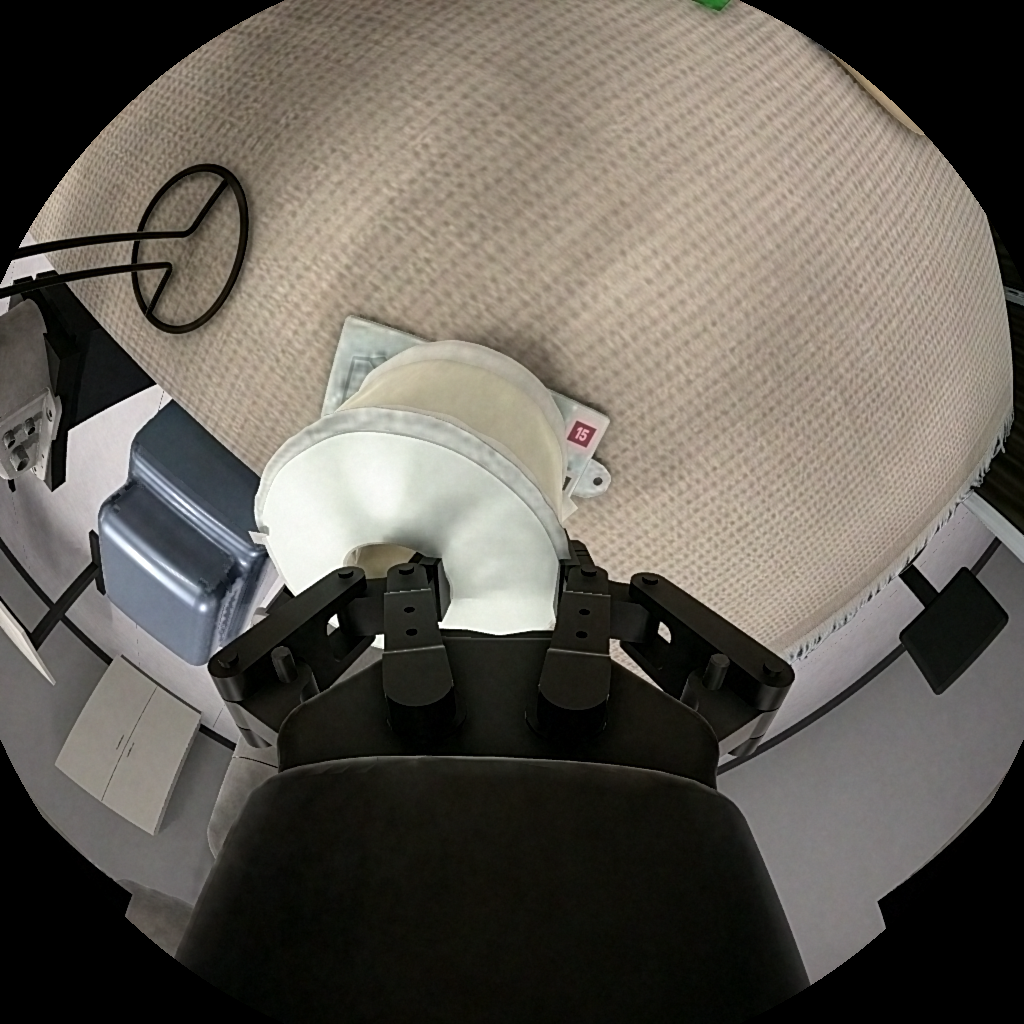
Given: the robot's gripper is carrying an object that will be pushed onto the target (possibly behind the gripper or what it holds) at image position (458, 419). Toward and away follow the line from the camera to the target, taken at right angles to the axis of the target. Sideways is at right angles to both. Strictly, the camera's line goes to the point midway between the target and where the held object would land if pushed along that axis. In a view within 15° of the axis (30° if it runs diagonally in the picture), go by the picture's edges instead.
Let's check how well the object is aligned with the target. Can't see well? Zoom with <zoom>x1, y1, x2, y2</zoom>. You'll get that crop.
<zoom>150, 230, 720, 800</zoom>
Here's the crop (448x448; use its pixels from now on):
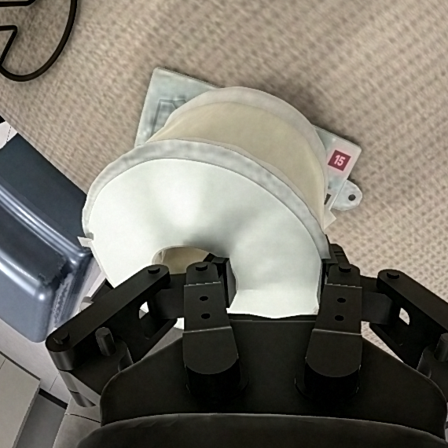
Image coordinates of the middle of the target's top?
(242, 149)
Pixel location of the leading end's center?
(234, 173)
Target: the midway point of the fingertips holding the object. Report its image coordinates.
(277, 255)
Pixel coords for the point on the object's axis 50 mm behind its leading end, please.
(214, 214)
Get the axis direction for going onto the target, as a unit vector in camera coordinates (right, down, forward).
[0.00, -0.53, 0.85]
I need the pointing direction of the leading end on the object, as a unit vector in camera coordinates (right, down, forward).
[0.11, -0.61, 0.79]
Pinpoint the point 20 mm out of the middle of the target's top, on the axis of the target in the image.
(239, 157)
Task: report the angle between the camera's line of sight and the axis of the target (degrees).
20°
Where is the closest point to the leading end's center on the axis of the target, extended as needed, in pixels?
(238, 158)
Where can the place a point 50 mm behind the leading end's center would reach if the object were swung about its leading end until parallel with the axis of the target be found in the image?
(222, 207)
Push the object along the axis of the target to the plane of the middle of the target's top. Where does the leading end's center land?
(238, 162)
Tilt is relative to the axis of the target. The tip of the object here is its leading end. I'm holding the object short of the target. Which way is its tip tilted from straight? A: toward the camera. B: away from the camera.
A
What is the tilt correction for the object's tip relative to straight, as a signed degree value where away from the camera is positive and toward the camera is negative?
+8°
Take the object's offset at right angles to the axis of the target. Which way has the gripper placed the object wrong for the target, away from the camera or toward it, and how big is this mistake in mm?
Away from the camera, 12.1 mm.
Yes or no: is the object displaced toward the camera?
No
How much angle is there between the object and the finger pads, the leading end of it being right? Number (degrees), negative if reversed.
6
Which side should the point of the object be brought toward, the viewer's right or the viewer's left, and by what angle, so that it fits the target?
The viewer's left, 4°
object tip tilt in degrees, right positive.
4
